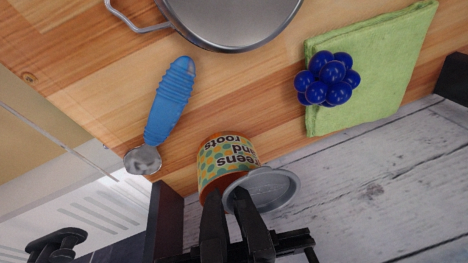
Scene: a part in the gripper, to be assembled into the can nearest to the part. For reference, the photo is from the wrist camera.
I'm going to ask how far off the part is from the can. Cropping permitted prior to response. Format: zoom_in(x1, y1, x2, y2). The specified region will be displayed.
zoom_in(190, 80, 370, 260)
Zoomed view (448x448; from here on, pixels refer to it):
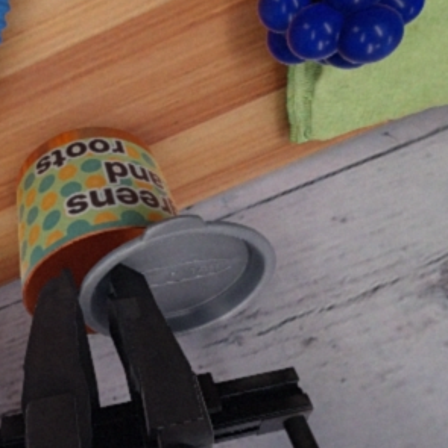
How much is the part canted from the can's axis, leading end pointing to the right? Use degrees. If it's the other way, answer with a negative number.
+1
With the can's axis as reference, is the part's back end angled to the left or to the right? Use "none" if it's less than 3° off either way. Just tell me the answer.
none
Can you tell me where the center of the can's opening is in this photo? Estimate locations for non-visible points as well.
(113, 286)
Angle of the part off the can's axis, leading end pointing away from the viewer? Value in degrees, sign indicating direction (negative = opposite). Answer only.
-1
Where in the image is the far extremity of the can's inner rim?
(128, 327)
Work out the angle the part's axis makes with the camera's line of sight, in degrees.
60
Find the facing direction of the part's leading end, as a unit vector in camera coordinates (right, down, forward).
[-0.17, -0.63, 0.76]
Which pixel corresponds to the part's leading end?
(173, 273)
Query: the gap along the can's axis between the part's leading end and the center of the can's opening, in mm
5.6
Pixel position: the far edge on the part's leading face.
(180, 311)
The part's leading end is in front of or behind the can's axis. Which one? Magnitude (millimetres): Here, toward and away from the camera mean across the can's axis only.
6.6 mm in front
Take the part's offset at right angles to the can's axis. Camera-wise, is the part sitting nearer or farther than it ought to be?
nearer
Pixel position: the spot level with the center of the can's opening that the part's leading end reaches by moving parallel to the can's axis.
(168, 259)
